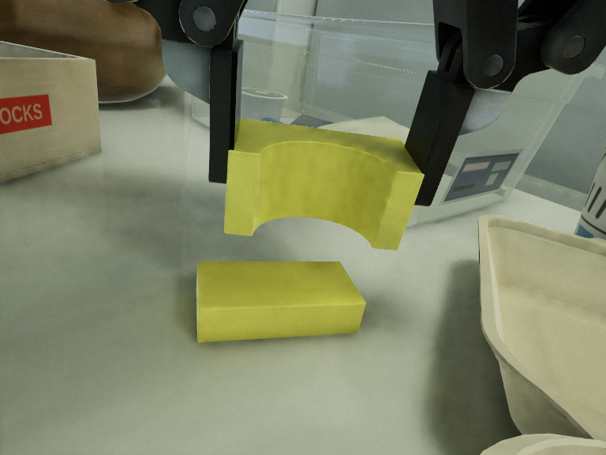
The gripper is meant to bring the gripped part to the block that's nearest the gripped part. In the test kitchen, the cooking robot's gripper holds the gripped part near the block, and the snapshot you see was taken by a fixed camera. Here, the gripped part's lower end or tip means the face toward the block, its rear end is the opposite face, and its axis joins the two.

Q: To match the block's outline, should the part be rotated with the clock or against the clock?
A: against
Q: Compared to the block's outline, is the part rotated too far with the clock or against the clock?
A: with
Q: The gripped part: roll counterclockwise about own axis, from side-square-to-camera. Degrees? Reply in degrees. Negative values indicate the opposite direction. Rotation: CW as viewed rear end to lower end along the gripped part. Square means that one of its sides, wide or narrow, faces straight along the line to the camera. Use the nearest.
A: 9
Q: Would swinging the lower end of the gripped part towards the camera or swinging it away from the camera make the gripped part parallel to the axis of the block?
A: towards
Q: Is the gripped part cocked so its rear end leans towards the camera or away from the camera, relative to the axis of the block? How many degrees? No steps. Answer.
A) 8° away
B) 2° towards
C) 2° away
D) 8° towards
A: D
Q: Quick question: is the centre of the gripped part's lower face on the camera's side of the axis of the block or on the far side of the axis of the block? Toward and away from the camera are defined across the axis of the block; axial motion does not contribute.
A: far side
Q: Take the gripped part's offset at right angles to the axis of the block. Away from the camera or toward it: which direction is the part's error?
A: Away from the camera.
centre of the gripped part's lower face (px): [310, 219]
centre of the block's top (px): [280, 281]
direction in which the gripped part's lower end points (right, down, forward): [-0.15, 0.82, 0.55]
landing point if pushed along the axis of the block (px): [300, 273]
